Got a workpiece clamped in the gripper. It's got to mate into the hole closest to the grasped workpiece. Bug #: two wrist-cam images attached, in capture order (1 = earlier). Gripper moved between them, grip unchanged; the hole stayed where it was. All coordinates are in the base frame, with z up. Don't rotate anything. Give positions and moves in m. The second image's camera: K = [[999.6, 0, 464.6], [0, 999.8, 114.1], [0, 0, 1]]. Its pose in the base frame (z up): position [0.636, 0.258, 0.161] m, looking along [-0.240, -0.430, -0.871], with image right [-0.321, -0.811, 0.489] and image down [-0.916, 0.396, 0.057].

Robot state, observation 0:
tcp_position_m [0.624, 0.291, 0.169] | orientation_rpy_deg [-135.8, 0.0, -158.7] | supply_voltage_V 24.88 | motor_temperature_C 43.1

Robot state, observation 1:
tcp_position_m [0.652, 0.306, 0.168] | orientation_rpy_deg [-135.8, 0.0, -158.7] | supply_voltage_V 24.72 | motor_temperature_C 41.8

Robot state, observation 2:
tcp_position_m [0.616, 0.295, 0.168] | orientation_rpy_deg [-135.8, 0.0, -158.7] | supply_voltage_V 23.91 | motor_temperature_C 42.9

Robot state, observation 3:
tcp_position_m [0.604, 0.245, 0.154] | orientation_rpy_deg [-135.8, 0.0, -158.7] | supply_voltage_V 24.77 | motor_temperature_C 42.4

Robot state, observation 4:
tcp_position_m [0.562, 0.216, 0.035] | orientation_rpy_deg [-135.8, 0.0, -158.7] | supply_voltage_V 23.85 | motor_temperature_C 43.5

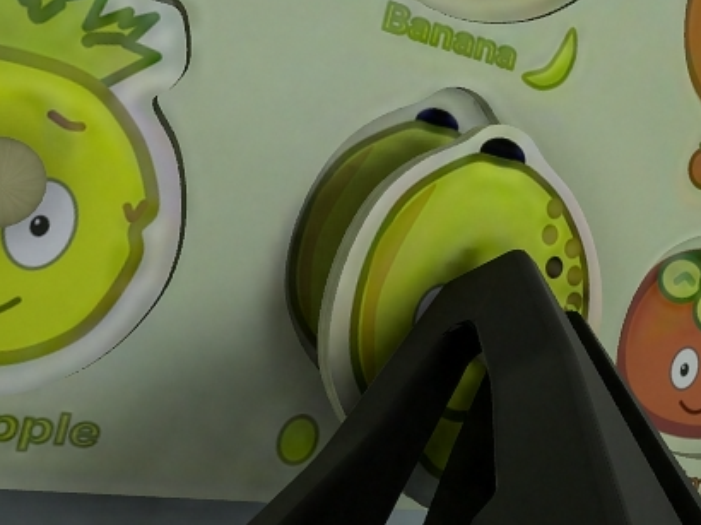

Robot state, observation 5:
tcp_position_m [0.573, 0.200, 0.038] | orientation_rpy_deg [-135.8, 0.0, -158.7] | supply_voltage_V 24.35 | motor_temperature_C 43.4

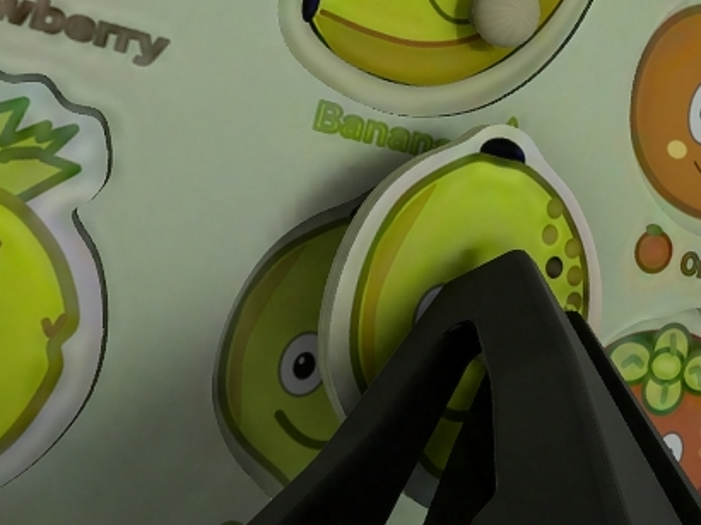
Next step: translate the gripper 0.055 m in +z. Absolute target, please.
[0.573, 0.200, 0.093]
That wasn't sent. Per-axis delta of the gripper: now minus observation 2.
[-0.043, -0.095, -0.130]
